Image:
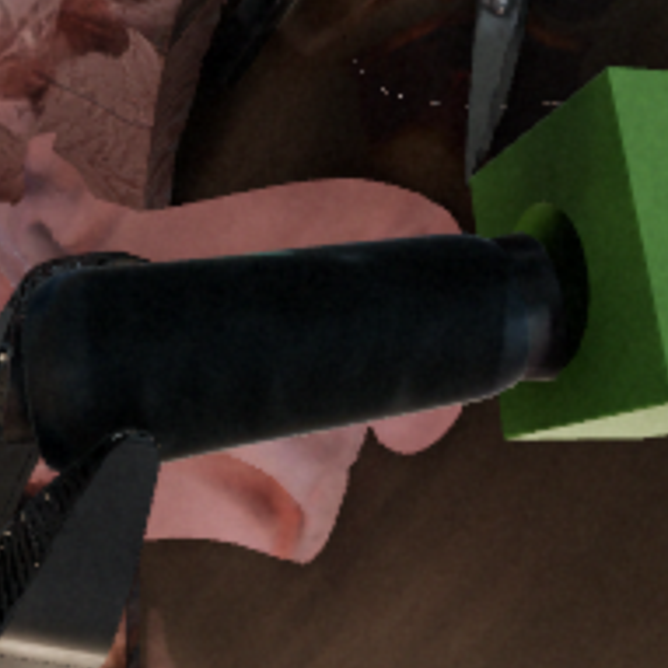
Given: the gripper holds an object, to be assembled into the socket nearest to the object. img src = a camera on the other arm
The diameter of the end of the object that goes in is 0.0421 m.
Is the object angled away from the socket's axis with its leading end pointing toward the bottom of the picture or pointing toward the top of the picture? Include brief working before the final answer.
Leading end at (536, 304)
50 mm back along its center line: (343, 332)
If it were straight, that would be at (347, 301)
The difference has a component of 31.9 px toward the bottom of the picture
At about 4.16 px/mm, that's 31.9 / 4.16 = 7.7 mm
Its back end leans asin(7.7 / 50) = 9° that way, so its leading end points toward the top of the picture
Final answer: Up
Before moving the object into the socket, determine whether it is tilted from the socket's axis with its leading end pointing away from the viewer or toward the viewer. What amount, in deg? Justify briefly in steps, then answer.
If it were straight, the object would be seen about 62° from end-on
It's seen about 69° from end-on
Its back end leans 69 - 62 = 7° away from the viewer, so its leading end points toward the viewer
Final answer: Toward, 7°
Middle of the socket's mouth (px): (544, 285)
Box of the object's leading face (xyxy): [507, 230, 570, 379]
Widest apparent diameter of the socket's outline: 170 px
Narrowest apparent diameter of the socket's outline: 83 px
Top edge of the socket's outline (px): (540, 202)
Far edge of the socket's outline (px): (505, 285)
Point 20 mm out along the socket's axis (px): (472, 284)
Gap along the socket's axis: 5.0 mm
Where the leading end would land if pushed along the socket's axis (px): (554, 304)
